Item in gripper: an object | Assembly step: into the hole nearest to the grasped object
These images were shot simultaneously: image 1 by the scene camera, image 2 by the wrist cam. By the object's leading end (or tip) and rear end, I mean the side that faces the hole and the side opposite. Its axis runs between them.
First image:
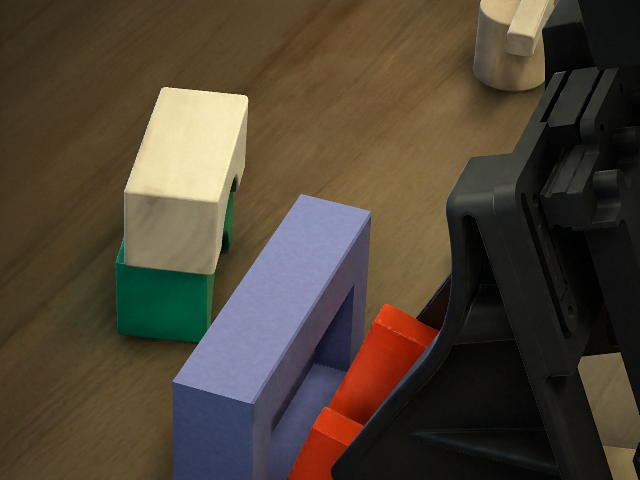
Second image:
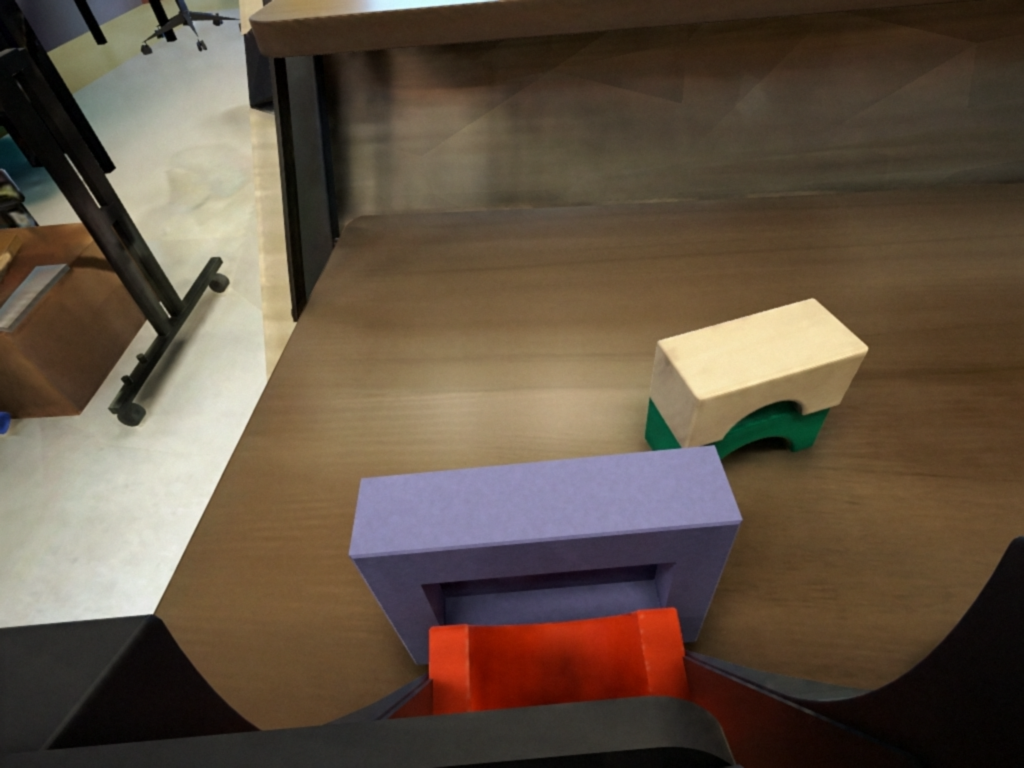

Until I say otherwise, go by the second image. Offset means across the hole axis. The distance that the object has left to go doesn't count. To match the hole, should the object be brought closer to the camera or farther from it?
Farther

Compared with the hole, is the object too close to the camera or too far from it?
Too close

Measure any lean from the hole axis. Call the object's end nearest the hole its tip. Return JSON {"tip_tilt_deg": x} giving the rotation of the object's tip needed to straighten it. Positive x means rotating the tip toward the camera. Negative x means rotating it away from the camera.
{"tip_tilt_deg": -17}
